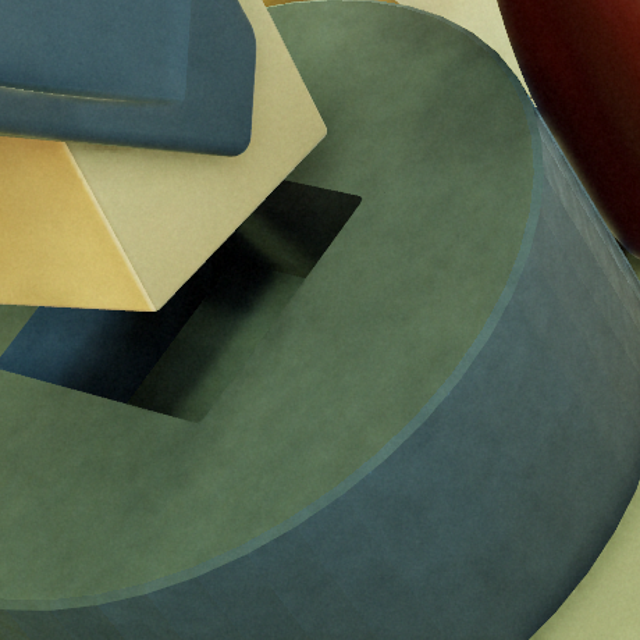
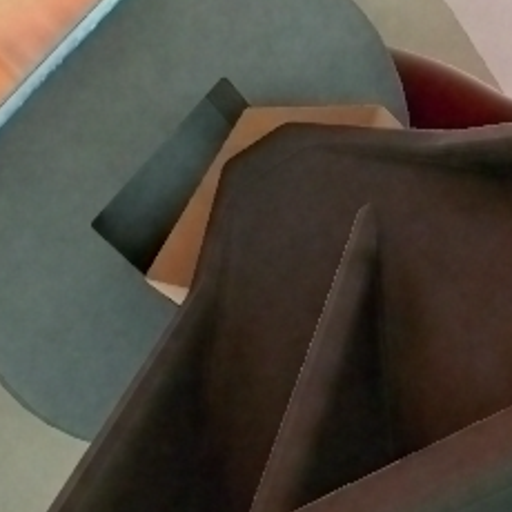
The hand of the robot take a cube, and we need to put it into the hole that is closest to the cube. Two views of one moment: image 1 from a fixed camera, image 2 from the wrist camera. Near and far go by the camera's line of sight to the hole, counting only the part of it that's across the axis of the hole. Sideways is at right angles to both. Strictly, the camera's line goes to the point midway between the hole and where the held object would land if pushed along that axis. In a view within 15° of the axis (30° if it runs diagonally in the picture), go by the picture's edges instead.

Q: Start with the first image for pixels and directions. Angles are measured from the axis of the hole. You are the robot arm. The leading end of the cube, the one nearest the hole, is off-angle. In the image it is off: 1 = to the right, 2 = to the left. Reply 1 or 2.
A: 2

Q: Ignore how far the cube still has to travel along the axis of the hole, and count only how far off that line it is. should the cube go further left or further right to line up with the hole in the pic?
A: further left

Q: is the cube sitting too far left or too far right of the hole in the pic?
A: too far right

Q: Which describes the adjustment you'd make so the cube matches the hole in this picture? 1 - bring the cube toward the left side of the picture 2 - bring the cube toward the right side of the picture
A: 1

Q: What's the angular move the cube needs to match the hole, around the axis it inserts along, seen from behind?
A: 5 degrees clockwise

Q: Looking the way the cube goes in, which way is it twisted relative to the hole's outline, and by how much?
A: Counterclockwise, 5°

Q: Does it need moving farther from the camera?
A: Yes.

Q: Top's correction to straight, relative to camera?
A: 11° toward the camera.

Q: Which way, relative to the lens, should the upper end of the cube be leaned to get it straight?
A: Toward the lens

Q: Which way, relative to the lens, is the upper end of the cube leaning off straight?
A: Away from the lens
